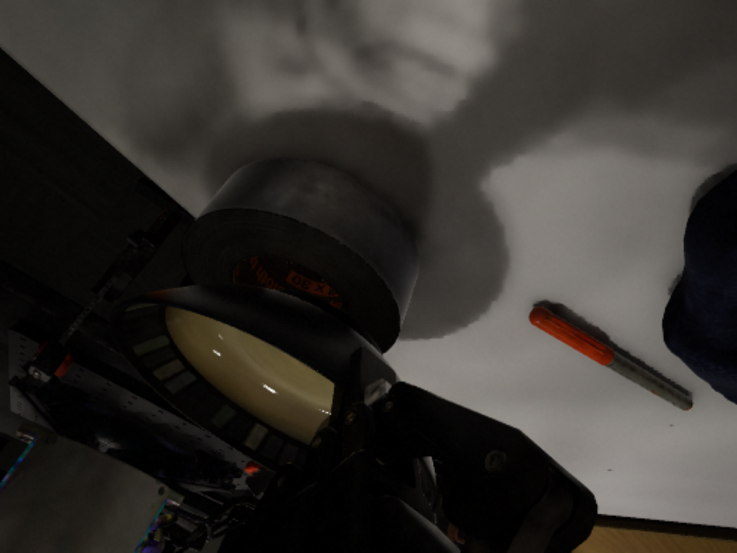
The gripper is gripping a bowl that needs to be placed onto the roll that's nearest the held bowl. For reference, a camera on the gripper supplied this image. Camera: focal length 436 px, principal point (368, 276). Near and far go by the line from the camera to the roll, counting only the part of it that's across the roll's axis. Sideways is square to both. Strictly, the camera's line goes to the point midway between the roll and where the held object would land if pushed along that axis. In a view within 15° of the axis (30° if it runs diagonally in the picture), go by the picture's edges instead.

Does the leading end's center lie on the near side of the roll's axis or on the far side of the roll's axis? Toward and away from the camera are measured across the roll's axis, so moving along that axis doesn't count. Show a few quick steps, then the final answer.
Leading end at (317, 341), roll at (288, 298)
Gap along the axis ≈ 11.9 mm
Pushed straight on, it lands at (323, 326)
Its miss has a component of 10.1 px to the far side
Scale that way ≈ 0.78 px/mm
Offset = 10.1 / 0.78 = 12.9 mm
=> Far side
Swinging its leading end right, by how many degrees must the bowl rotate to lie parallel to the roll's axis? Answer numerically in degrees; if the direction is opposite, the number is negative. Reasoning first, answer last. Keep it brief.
Leading end at (317, 341)
50 mm back along its center line: (276, 408)
If it were straight, that would be at (285, 412)
The difference has a component of 9.8 px left
At about 1.73 px/mm, that's 9.8 / 1.73 = 5.7 mm
Its tail end leans asin(5.7 / 50) = 7° that way, so its leading end points right
=> -7
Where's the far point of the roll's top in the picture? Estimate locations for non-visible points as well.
(270, 345)
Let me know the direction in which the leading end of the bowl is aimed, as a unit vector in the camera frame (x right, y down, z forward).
[0.40, -0.68, 0.61]
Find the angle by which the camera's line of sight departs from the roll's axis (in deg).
59°
